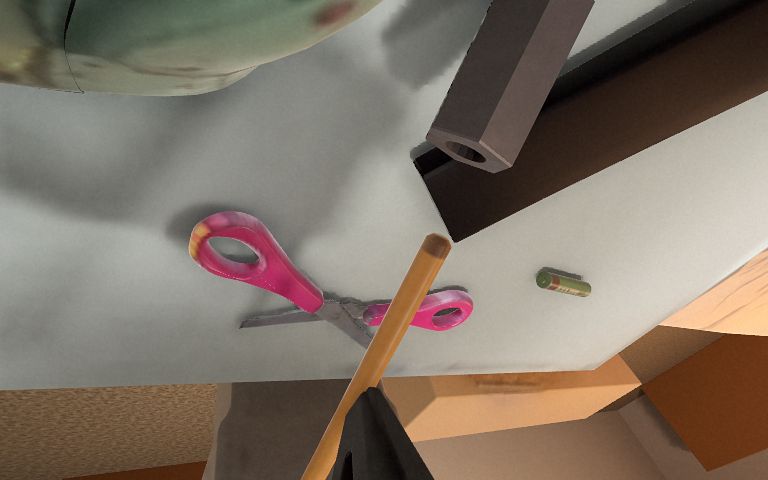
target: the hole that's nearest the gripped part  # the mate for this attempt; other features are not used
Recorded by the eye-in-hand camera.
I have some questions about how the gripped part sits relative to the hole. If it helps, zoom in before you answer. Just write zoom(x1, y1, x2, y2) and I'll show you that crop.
zoom(330, 120, 630, 420)
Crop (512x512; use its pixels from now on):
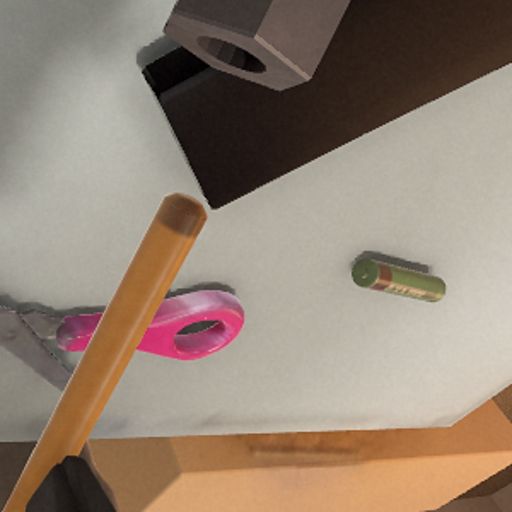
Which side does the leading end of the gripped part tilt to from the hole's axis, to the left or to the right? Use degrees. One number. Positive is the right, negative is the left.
1
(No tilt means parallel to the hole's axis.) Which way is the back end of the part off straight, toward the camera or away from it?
Away from the camera, by 15°.
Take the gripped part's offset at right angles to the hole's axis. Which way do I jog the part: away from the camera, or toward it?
toward
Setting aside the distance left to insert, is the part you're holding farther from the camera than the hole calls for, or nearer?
Farther
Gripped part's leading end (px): [189, 199]
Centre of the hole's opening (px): [230, 55]
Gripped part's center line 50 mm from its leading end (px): [63, 439]
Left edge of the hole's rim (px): [195, 39]
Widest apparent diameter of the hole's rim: 76 px
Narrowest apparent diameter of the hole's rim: 20 px
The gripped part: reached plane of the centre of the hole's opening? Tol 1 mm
No
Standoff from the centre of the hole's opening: 22.0 mm
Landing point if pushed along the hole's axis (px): [254, 69]
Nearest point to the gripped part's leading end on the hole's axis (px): [165, 187]
